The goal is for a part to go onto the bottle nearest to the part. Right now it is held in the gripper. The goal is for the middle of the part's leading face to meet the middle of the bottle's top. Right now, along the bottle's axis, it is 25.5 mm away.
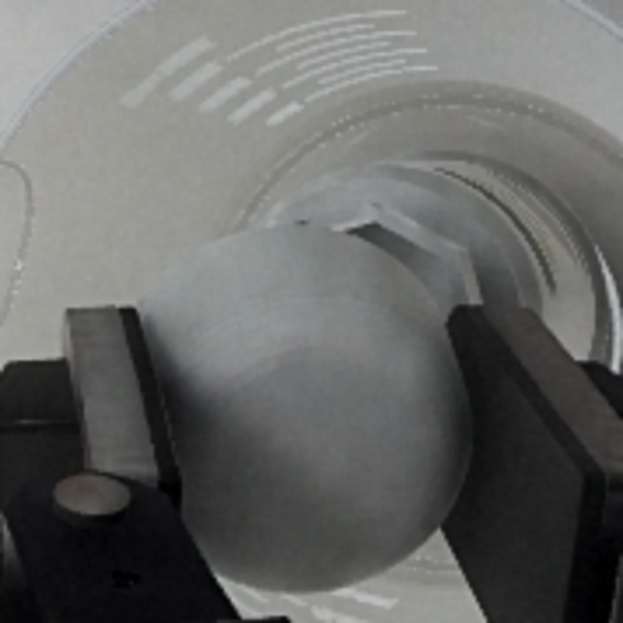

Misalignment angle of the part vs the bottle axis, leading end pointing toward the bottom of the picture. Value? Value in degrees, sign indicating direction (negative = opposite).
-20

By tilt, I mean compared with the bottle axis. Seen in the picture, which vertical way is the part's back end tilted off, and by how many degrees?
Down, 20°

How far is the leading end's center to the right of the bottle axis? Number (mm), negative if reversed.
-2

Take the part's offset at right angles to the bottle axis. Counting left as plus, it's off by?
2 mm

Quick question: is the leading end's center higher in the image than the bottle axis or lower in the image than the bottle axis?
Lower

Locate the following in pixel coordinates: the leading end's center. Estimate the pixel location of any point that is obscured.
[279, 387]

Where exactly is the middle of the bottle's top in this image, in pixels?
[351, 327]

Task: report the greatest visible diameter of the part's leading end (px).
349 px

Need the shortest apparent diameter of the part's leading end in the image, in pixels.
310 px

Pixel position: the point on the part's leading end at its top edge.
[291, 224]

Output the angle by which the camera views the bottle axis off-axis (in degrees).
10°

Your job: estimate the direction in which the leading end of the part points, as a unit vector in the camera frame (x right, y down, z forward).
[0.01, -0.36, 0.93]

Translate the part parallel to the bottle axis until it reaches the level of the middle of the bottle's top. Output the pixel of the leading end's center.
[331, 372]
